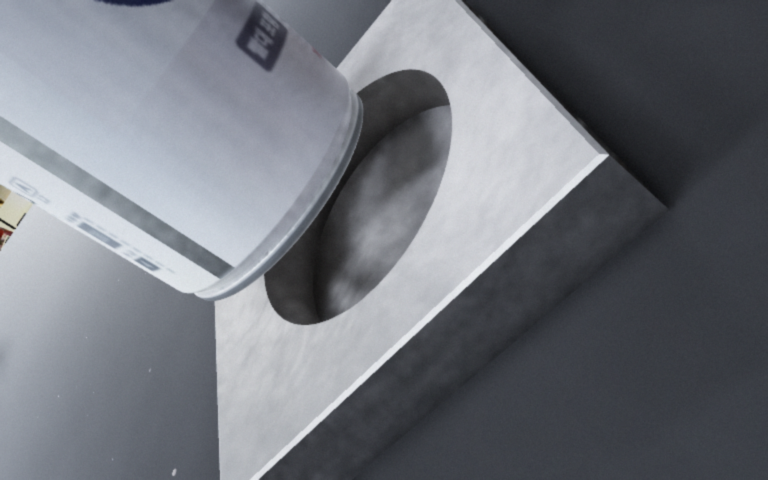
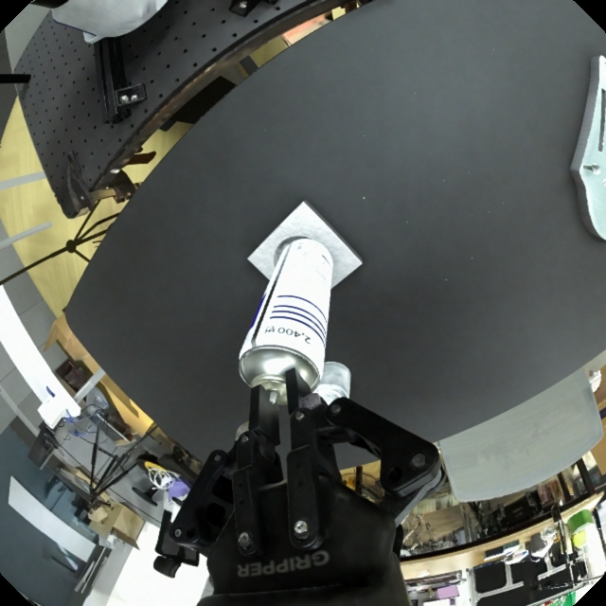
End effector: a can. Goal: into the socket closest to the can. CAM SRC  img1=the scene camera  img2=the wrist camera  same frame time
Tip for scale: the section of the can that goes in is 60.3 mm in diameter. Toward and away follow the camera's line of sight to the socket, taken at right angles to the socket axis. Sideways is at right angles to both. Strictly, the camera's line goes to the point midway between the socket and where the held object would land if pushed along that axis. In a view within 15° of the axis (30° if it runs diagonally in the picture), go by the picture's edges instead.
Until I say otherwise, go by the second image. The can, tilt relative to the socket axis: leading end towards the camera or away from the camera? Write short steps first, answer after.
Leading end at [306, 261]
50 mm back along its center line: [300, 284]
If it were straight, that would be at [298, 277]
The difference has a component of 5.4 px away from the camera
At about 0.9 px/mm, that's 5.4 / 0.9 = 6.0 mm
Its back end leans asin(6.0 / 50) = 7° that way, so its leading end points towards the camera
=> Towards
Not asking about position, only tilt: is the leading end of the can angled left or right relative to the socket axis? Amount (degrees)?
Left, 6°
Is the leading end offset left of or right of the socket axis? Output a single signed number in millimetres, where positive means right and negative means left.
7.5
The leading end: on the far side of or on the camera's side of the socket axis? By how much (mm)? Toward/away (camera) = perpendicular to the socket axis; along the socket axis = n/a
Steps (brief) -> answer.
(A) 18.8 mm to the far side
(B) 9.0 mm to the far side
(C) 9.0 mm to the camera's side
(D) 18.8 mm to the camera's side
The second image: leading end at [306, 261], socket at [299, 261]
The first image: leading end at [276, 192], socket at [346, 191]
Let g be the gap along the axis, d the offset away from the second image's camera, and s the offset to the right in the second image
s ≈ 7.5 mm
In the second image it looks -4.3 mm out along the axis: 0.37 g + 0.93 d - 0.03 s = -4.3
In the first image it looks 13.9 mm out along the axis: 0.88 g - 0.03 d + 0.47 s = 13.9
Solving: g = 11.5 mm, d = -9.0 mm
=> C
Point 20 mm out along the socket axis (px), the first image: [275, 149]
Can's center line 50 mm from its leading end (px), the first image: [75, 43]
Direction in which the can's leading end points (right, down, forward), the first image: [0.69, 0.54, 0.47]
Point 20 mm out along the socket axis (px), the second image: [296, 267]
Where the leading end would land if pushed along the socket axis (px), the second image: [308, 258]
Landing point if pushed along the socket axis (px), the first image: [314, 213]
